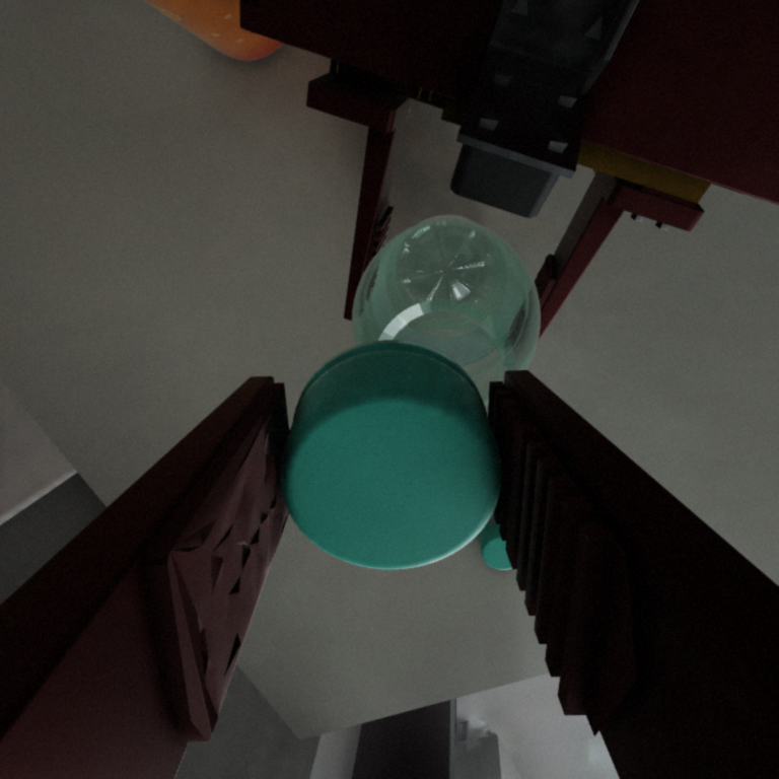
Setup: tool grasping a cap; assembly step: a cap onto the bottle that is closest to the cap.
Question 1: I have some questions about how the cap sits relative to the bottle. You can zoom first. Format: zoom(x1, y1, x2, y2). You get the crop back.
zoom(180, 160, 560, 540)
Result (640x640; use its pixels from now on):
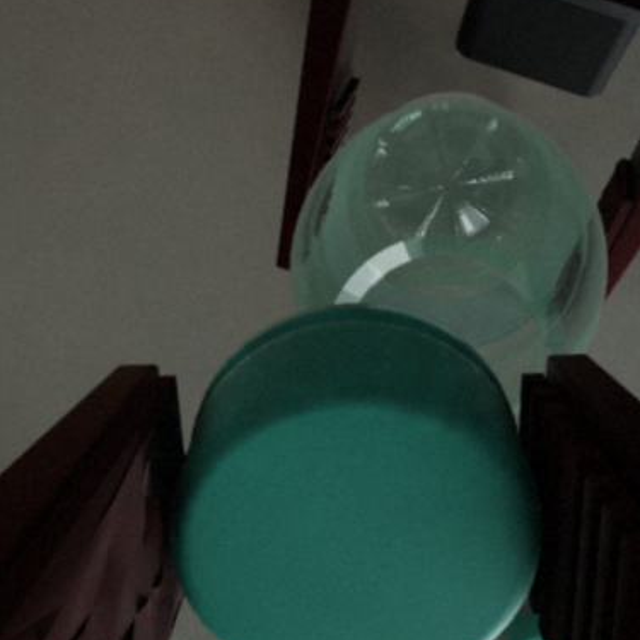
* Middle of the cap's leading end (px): (354, 454)
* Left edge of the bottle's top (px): (323, 338)
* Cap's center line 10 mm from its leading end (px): (356, 509)
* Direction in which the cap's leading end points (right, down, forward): [-0.01, -0.43, 0.90]
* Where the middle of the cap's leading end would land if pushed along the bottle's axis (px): (380, 354)

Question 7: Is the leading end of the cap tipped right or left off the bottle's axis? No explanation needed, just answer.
Left

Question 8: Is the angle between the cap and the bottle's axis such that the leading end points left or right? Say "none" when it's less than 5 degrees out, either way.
Left

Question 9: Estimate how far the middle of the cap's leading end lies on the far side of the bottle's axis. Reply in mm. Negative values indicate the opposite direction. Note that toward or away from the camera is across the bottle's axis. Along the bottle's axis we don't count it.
+1

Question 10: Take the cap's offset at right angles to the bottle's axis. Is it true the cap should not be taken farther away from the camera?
Yes

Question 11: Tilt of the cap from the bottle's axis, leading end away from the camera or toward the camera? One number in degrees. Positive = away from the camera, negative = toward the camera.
-3

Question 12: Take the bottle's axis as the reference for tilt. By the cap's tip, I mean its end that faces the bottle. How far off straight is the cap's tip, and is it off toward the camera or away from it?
3°, toward the camera

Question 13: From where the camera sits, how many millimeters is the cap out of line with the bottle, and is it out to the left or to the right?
9 mm, to the left

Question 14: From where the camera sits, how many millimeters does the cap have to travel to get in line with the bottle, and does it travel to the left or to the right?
9 mm, to the right
